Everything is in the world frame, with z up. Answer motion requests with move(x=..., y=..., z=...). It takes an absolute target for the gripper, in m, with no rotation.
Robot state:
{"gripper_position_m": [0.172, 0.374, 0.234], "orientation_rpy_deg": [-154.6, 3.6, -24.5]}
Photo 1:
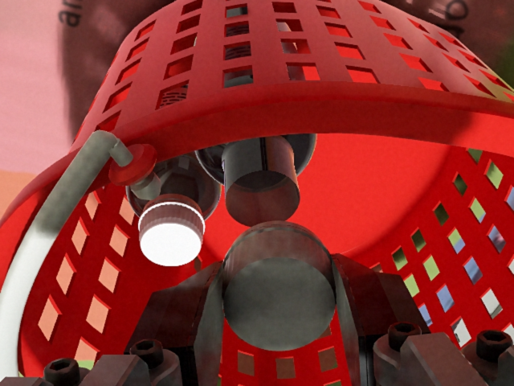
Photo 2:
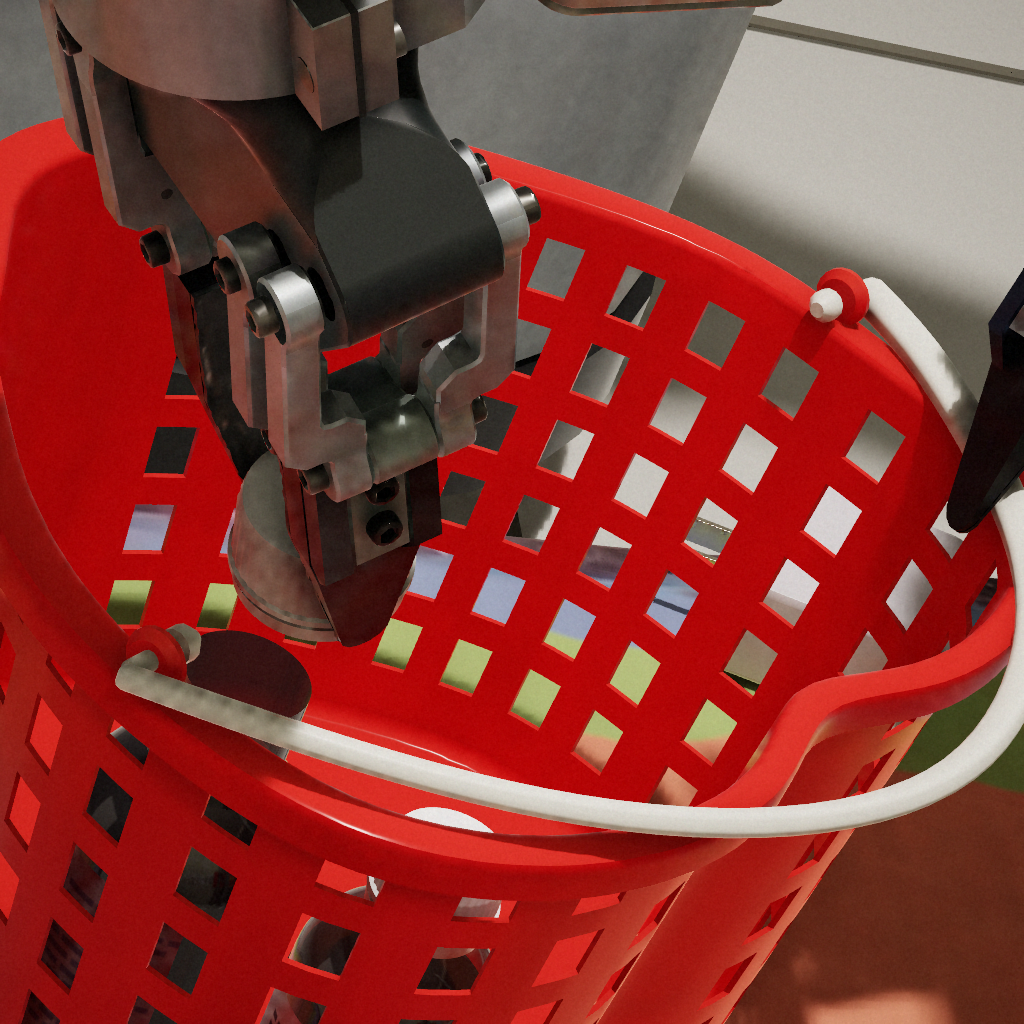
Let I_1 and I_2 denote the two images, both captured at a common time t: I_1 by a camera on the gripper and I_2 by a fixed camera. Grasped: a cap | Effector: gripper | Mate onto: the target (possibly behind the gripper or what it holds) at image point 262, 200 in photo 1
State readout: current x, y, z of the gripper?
[0.172, 0.374, 0.234]
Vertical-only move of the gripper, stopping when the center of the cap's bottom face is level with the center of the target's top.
move(x=0.172, y=0.374, z=0.215)
